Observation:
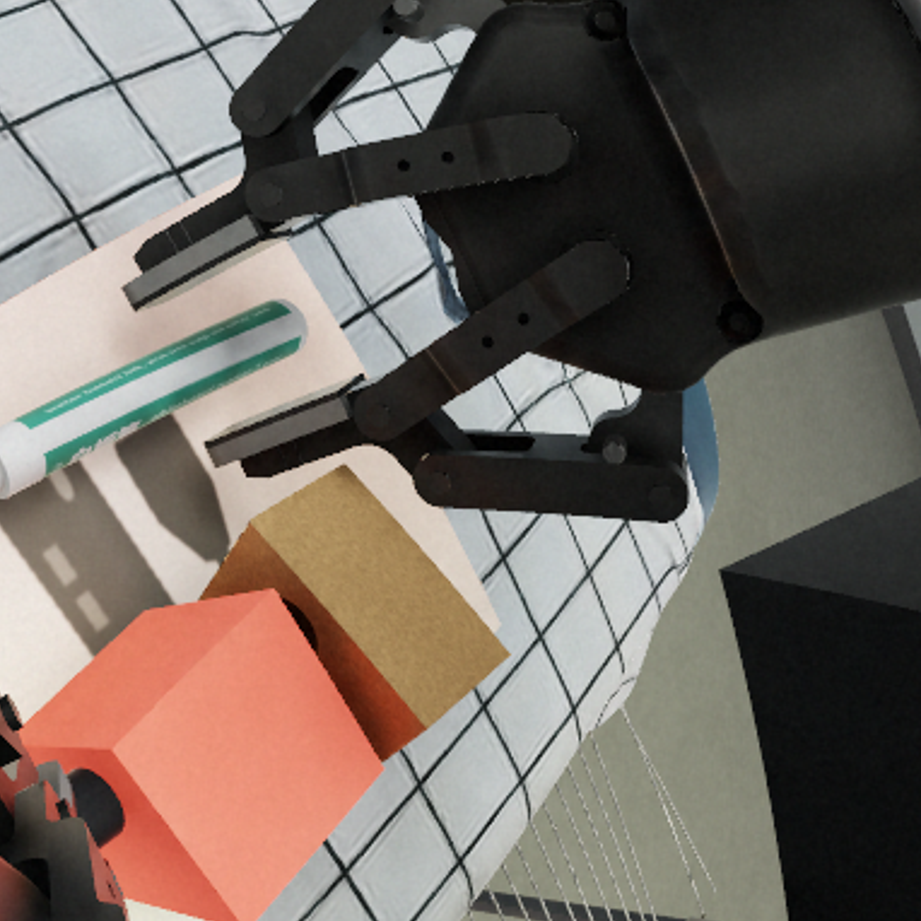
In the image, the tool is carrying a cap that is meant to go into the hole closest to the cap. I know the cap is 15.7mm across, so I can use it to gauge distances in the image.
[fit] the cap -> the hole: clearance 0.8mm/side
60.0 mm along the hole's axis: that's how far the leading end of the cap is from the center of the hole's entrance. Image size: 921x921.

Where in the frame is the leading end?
(96, 801)
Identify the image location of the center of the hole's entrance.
(287, 631)
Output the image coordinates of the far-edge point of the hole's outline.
(270, 644)
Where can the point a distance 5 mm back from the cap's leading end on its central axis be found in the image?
(78, 814)
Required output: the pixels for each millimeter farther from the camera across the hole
2.6
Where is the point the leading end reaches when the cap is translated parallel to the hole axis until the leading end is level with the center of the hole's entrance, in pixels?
(298, 652)
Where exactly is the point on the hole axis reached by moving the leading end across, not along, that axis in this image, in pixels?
(83, 778)
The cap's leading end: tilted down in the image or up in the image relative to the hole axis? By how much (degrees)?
1° down
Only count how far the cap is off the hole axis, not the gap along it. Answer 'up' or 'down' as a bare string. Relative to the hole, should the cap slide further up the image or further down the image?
up
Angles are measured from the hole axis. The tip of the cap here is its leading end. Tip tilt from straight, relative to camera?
9° away from the camera.
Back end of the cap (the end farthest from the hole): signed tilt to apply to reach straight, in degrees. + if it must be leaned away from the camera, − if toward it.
9°
